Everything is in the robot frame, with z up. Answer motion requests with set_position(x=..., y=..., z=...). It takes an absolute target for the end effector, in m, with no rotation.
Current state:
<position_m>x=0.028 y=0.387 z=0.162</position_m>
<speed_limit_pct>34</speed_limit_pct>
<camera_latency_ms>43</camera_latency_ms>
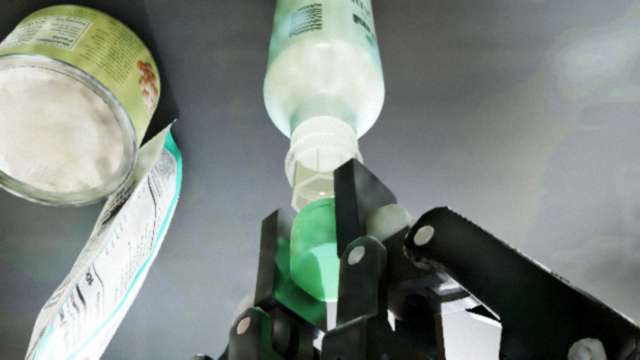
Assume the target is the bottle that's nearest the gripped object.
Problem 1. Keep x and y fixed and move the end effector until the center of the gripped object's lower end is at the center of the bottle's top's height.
set_position(x=0.028, y=0.387, z=0.153)
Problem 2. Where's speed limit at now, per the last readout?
34%
